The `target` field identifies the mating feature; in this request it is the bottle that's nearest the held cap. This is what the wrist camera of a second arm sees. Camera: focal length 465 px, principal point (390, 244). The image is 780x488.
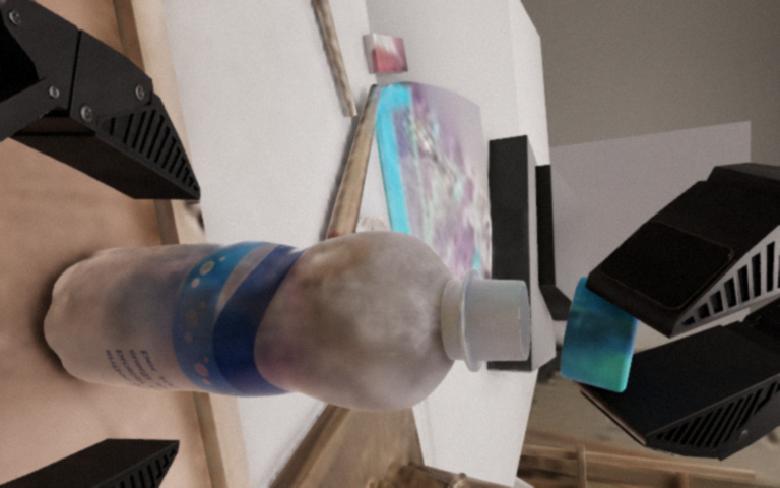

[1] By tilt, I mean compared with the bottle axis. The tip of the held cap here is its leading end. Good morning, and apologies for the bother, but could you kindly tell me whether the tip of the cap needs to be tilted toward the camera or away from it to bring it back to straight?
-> Toward

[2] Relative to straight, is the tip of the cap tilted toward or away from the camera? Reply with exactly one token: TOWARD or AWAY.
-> AWAY

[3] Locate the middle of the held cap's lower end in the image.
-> (572, 326)

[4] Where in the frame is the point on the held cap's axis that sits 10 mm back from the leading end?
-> (608, 334)

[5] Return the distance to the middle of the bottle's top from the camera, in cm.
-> 15.4 cm

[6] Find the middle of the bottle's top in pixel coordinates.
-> (524, 319)

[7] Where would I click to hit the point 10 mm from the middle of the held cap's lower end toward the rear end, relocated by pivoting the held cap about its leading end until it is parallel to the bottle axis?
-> (608, 326)

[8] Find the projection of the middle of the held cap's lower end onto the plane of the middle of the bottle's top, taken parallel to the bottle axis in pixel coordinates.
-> (525, 325)

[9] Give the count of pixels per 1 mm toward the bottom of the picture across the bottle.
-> 3.2

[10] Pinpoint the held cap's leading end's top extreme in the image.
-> (582, 276)

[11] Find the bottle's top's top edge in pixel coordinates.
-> (523, 279)

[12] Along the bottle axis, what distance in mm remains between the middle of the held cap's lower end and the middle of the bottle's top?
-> 14 mm

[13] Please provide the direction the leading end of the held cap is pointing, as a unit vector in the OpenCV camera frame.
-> [-0.86, -0.17, 0.48]

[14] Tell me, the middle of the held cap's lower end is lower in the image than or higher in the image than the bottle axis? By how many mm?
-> 2 mm lower

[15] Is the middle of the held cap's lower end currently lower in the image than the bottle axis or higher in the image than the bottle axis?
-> lower
